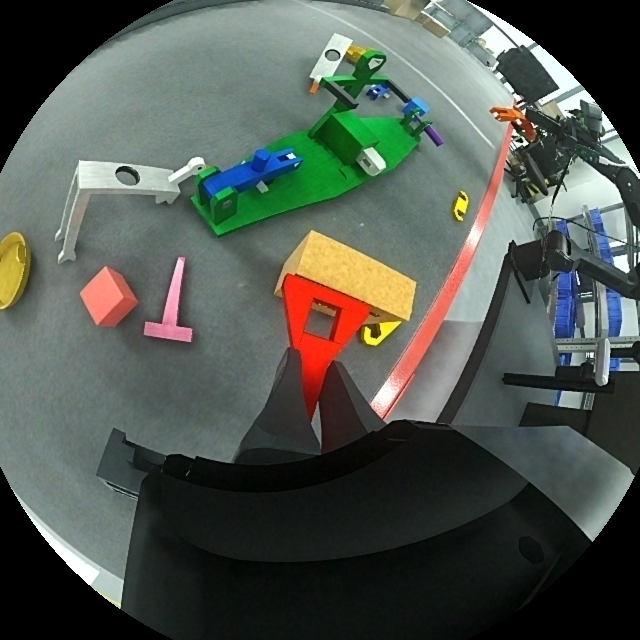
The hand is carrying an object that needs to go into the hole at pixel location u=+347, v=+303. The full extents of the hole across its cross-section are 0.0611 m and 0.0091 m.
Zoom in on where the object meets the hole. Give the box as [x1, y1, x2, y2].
[190, 150, 450, 410]
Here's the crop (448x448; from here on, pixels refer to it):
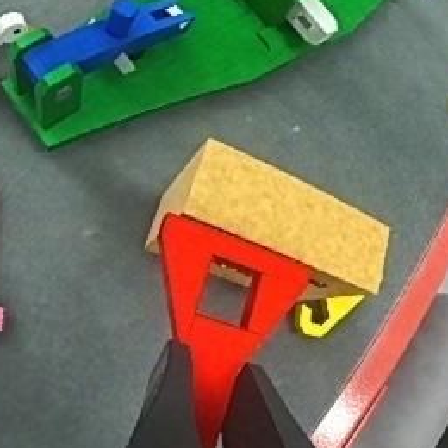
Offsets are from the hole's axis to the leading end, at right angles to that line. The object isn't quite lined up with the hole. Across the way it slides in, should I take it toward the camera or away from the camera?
away
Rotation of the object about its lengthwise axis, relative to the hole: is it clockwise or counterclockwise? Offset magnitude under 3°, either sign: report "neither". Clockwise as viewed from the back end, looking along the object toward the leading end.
neither
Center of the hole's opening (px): (271, 265)
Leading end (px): (240, 242)
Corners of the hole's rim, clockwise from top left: (206, 242), (213, 239), (330, 286), (320, 287)
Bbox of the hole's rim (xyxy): [206, 239, 330, 287]
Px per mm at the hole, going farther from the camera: 0.6
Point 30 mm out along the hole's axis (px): (253, 329)
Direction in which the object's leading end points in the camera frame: [0.27, -0.95, 0.16]
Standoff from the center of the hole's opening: 3.4 mm
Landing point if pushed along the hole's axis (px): (243, 234)
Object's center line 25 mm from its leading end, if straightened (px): (221, 306)
